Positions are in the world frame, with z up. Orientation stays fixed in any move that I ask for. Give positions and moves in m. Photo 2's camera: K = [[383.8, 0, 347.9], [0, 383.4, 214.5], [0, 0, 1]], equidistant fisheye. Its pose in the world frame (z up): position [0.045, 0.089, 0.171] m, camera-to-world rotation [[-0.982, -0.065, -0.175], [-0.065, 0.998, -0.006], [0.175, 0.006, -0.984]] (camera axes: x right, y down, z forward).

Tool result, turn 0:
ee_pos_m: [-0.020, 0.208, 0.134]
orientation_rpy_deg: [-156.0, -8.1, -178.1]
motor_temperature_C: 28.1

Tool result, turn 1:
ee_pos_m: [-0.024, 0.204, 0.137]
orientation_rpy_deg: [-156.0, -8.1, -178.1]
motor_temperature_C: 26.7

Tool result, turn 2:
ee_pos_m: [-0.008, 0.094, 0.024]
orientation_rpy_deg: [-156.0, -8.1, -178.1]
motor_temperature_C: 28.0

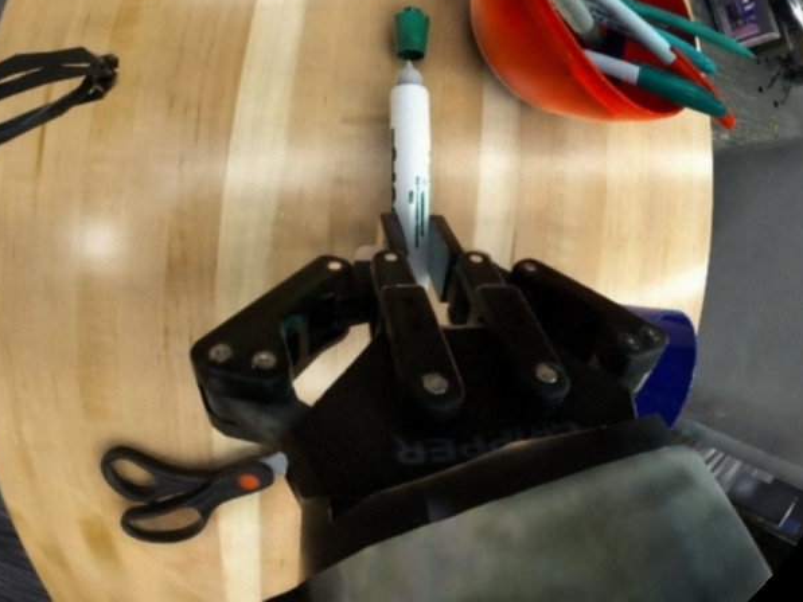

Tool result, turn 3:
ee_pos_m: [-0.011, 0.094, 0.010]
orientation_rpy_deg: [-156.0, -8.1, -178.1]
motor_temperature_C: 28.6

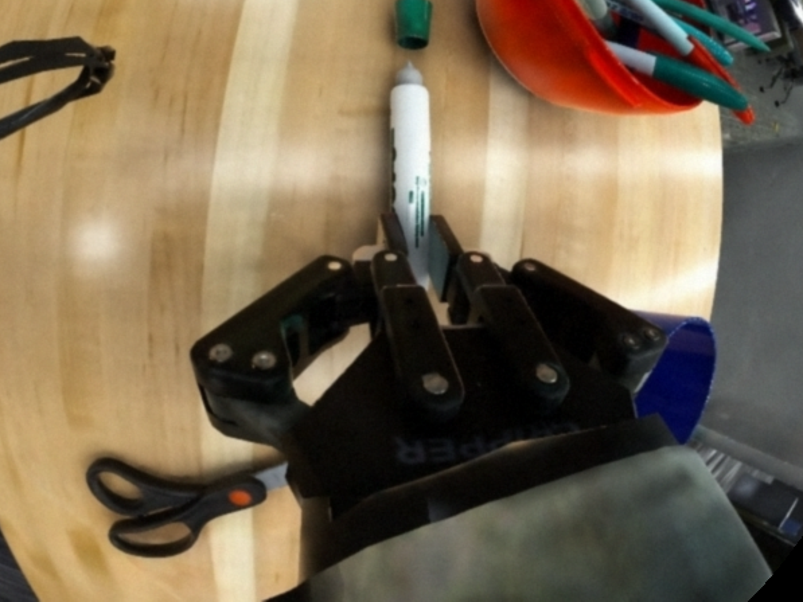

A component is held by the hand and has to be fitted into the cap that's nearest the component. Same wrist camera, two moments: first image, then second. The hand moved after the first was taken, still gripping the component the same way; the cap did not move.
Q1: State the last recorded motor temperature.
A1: 28.6 C

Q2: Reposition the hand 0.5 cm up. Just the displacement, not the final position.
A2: [0.000, 0.000, 0.005]
